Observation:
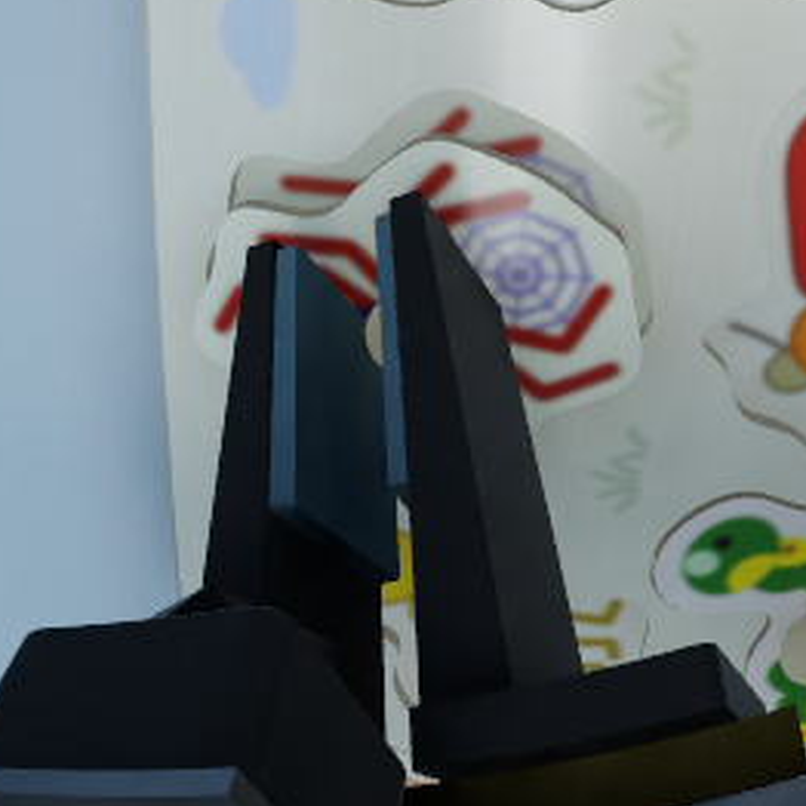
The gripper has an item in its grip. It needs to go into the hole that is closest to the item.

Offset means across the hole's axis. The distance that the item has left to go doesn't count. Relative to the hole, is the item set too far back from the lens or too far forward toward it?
Too far back from the lens, 6.2 mm.

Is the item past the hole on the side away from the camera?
Yes
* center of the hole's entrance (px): (422, 287)
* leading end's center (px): (415, 328)
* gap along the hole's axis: 2.0 mm
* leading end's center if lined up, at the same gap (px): (420, 293)
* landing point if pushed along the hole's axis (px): (417, 322)
